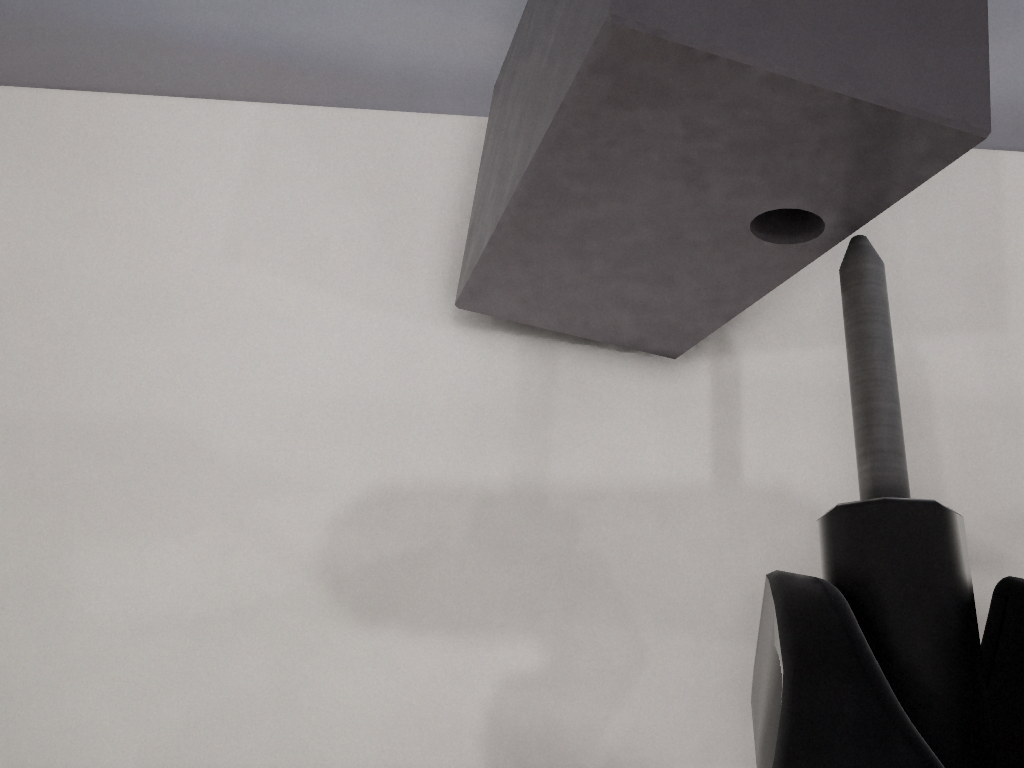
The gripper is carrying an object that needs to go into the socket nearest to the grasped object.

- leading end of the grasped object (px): [858, 237]
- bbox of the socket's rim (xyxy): [750, 208, 824, 244]
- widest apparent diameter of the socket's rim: 75 px
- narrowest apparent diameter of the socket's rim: 36 px
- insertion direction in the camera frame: [0.14, -0.94, 0.31]
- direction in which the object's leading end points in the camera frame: [0.05, -0.93, 0.37]

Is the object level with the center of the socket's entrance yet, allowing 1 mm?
yes
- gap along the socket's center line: 0.4 mm
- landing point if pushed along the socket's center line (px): [858, 234]

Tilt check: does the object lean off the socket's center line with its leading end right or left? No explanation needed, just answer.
left

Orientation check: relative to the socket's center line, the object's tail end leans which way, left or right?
right

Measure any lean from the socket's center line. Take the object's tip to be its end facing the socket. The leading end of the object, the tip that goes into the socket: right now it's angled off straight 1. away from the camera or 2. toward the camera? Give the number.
1

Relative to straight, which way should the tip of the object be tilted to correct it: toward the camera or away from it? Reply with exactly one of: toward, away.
toward
